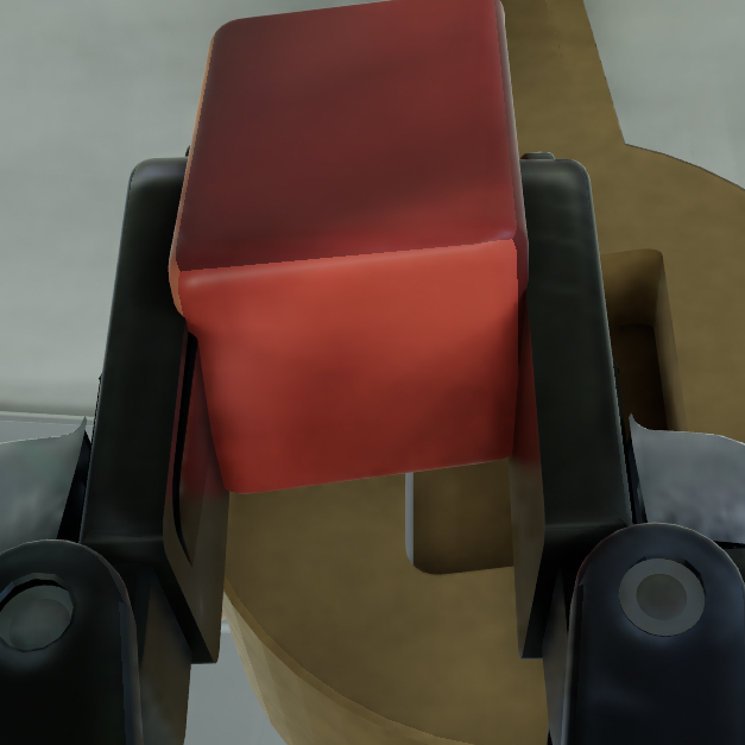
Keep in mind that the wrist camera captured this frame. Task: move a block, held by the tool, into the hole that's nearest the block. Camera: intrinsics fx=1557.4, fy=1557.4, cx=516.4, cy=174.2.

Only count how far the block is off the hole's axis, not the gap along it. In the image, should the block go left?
No

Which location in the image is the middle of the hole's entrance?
(543, 399)

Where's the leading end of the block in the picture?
(377, 343)

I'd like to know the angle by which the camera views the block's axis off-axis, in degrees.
45°

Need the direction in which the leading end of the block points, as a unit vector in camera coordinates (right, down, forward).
[0.02, 0.78, 0.63]

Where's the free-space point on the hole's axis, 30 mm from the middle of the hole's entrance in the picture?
(546, 244)

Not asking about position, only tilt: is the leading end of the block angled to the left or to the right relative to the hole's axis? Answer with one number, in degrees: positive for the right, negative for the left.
1

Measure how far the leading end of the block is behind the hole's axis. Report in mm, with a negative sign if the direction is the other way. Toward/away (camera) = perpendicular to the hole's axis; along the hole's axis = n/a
-13.9

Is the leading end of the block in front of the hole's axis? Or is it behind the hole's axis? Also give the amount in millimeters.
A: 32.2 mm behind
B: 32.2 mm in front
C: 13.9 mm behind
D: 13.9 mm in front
D

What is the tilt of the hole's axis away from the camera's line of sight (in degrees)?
32°

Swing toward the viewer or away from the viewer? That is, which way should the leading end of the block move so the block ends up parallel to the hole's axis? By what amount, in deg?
away, 11°

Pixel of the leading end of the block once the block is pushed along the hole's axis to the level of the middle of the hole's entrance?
(399, 513)
